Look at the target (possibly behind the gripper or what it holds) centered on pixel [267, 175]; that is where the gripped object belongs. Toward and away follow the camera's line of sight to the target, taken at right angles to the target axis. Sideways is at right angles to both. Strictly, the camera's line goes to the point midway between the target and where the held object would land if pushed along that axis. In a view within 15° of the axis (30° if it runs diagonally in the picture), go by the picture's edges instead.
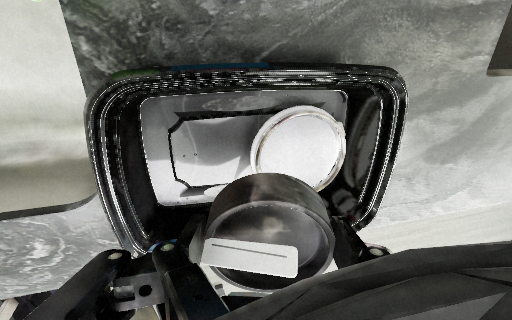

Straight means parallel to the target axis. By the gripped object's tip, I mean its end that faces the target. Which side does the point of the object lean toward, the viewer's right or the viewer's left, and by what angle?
The viewer's right, 16°
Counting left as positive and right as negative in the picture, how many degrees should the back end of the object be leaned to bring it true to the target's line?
-16°
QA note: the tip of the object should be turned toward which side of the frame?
Left
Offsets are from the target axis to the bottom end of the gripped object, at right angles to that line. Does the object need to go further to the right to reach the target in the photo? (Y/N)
Y
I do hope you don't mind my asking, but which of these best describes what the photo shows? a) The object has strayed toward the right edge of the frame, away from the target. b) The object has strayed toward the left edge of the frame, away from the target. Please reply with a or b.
b
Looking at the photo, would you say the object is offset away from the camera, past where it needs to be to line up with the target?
Yes
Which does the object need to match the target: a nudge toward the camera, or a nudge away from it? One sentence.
It needs a nudge toward the camera.
